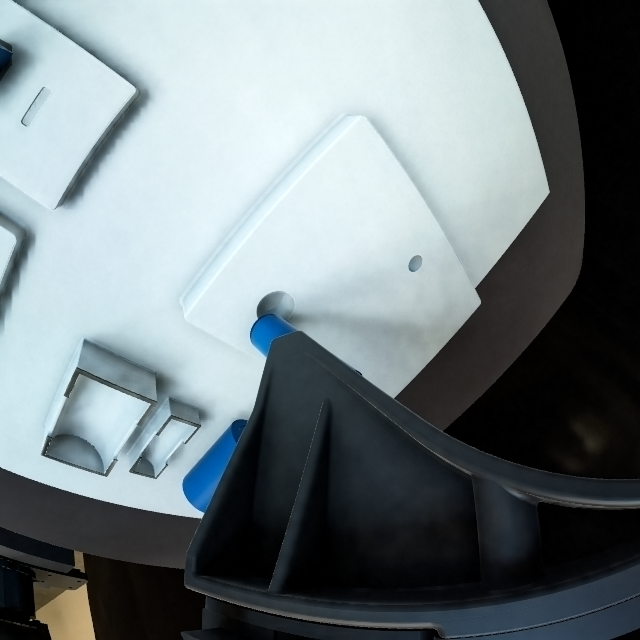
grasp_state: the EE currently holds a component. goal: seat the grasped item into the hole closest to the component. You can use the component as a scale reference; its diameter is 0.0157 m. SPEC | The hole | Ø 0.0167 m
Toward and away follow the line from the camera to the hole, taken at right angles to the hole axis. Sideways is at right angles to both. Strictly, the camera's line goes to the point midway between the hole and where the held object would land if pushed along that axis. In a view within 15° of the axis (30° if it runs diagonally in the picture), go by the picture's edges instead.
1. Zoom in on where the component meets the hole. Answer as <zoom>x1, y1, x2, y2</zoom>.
<zoom>220, 280, 330, 390</zoom>
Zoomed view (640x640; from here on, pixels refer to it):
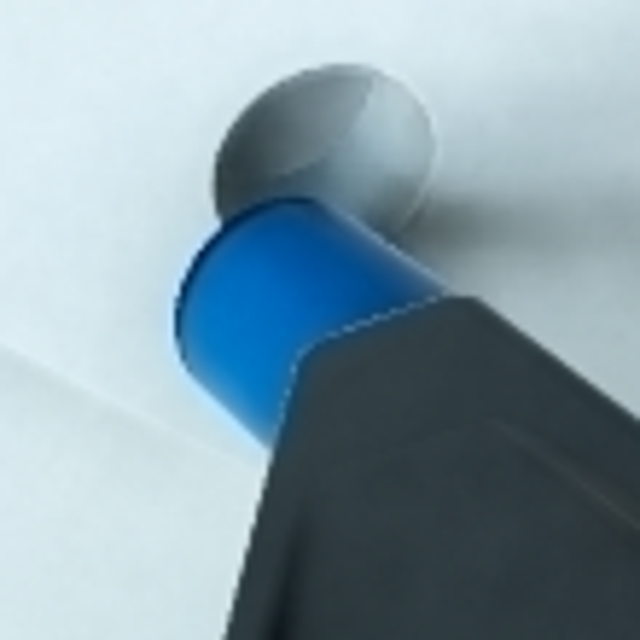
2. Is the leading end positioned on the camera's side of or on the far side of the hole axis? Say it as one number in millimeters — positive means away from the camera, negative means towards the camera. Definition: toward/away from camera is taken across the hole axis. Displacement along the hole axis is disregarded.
1.9
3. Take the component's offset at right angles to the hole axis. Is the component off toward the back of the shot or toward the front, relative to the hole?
Toward the back
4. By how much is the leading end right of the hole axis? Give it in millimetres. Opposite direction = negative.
-7.9
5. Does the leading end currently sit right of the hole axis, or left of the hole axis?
left
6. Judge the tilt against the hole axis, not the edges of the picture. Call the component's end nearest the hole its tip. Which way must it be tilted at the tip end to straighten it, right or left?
right
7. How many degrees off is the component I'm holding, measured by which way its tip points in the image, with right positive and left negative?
-14°
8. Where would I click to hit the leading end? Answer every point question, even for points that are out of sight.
[272, 300]
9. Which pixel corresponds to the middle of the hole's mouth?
[326, 170]
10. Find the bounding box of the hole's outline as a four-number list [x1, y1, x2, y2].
[214, 66, 435, 269]
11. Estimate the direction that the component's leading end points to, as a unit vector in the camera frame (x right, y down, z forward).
[-0.59, -0.35, 0.72]
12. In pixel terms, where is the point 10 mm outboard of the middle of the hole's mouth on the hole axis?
[372, 242]
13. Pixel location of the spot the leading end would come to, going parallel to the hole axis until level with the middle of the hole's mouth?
[242, 244]
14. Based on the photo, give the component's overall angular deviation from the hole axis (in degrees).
14°
